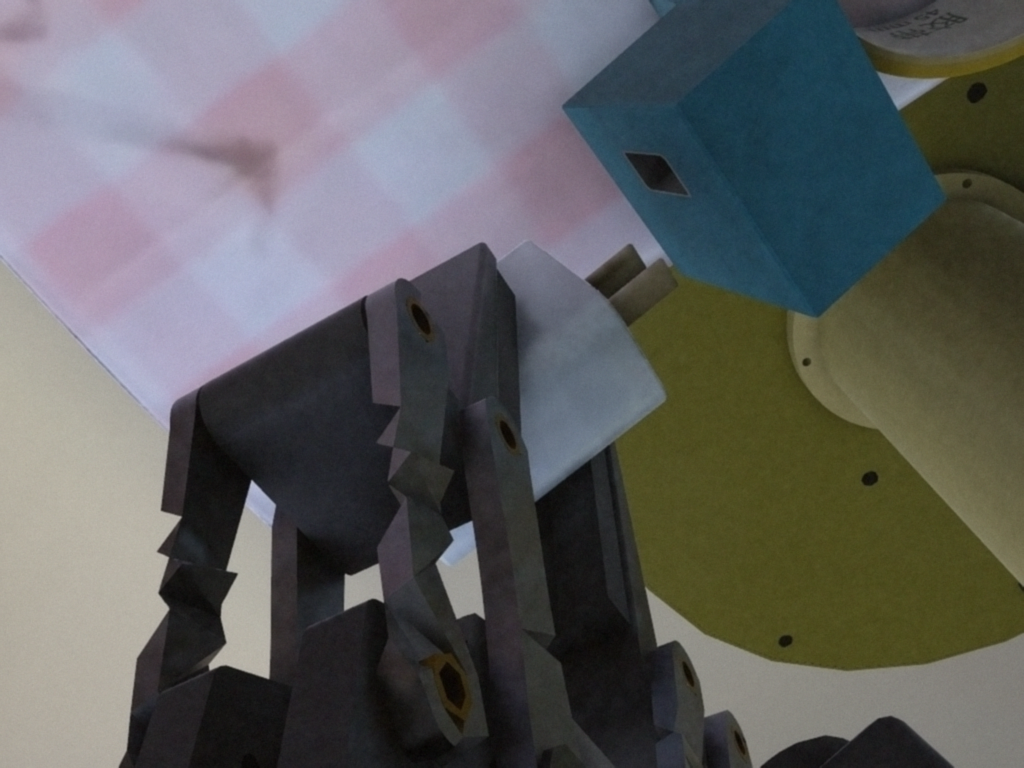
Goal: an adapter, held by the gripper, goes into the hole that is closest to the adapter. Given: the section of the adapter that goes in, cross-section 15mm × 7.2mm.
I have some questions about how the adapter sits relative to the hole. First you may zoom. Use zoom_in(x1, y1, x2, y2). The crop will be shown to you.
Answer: zoom_in(420, 30, 860, 470)
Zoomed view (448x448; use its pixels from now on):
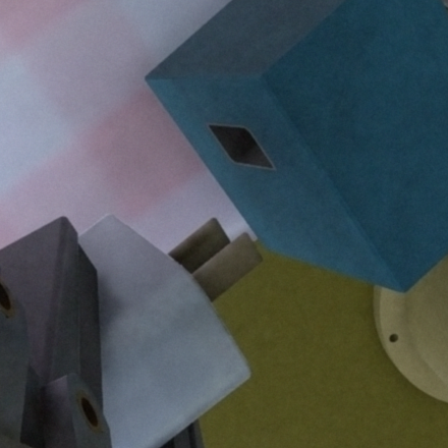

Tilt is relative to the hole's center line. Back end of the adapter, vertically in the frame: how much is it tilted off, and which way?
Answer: 5°, up

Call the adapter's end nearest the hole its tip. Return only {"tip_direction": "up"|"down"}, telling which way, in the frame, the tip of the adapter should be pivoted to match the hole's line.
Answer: {"tip_direction": "up"}

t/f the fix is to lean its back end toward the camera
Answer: true

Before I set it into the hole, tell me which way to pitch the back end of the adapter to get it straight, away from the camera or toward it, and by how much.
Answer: Toward the camera by 2°

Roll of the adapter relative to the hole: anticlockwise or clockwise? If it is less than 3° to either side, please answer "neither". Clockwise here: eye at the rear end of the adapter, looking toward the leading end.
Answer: Clockwise

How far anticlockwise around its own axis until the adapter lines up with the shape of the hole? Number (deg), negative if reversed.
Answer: 5
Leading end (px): [239, 236]
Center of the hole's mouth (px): [239, 145]
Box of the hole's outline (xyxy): [207, 124, 274, 168]
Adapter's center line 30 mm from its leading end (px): [111, 333]
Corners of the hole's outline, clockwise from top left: [207, 124], [246, 128], [274, 168], [233, 161]
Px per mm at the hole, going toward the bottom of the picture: 5.3

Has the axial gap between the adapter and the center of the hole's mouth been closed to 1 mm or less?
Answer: No
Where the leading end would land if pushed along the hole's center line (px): [284, 196]
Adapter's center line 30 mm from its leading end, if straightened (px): [121, 343]
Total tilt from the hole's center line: 5°
